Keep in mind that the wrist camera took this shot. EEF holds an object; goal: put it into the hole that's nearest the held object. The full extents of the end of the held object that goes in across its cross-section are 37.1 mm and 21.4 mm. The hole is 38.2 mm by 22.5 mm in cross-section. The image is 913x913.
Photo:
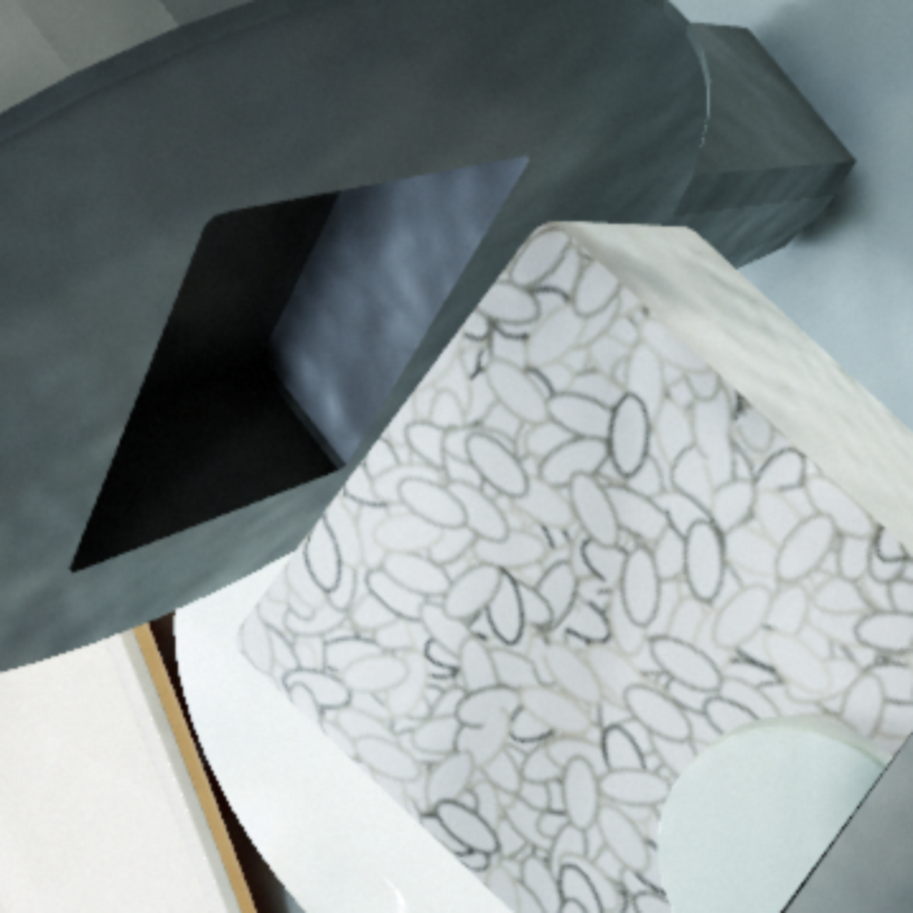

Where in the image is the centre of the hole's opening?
[292, 371]
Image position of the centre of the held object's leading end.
[466, 418]
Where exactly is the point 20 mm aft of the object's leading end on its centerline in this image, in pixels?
[674, 613]
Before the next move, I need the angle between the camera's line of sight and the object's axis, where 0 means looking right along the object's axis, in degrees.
72
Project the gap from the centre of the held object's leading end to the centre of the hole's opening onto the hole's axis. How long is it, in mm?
9 mm
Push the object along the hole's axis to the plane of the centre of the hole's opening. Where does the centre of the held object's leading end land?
[390, 321]
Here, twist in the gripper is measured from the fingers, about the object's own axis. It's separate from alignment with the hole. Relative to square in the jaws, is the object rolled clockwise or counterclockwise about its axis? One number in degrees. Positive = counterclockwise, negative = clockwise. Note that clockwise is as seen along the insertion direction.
-6
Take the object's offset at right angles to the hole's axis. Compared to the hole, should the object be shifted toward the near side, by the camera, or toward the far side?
Toward the near side, 2 mm.
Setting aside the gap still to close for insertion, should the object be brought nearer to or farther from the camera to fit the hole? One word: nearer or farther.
nearer
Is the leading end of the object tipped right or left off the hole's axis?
Left
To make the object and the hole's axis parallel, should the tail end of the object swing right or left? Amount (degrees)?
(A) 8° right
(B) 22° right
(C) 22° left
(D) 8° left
D
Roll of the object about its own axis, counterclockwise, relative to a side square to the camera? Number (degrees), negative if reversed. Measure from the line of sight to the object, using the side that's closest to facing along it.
27
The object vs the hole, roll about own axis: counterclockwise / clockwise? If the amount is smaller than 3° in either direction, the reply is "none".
Clockwise
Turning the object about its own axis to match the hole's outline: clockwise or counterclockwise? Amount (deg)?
22° counterclockwise
